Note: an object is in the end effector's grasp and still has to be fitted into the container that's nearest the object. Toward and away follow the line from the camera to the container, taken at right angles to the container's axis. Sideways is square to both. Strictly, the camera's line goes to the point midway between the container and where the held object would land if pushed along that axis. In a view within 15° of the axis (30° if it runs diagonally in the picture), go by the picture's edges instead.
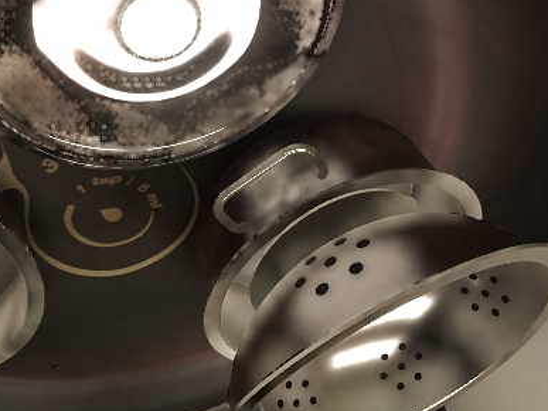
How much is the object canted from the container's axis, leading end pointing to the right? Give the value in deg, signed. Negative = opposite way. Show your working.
Leading end at [341, 264]
30 mm back along its center line: [389, 352]
If it were straight, that would be at [385, 355]
The difference has a component of 4.3 px to the right
At about 3.85 px/mm, that's 4.3 / 3.85 = 1.1 mm
Its rear end leans asin(1.1 / 30) = 2° that way, so its leading end points to the left
Final answer: -2
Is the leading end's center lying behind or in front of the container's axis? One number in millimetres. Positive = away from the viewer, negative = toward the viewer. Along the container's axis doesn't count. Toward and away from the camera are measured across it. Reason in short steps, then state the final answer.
Leading end at [341, 264], container at [353, 290]
Gap along the axis ≈ 1.1 mm
Pushed straight in, it lands at [339, 261]
Its miss has a component of 31.6 px toward the viewer
Scale that way ≈ 1.6 px/mm
Offset = 31.6 / 1.6 = 19.8 mm
Final answer: -19.8
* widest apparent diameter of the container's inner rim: 273 px
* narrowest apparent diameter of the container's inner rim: 136 px
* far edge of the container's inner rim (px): [375, 335]
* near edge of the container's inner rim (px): [312, 213]
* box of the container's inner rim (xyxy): [219, 184, 469, 361]
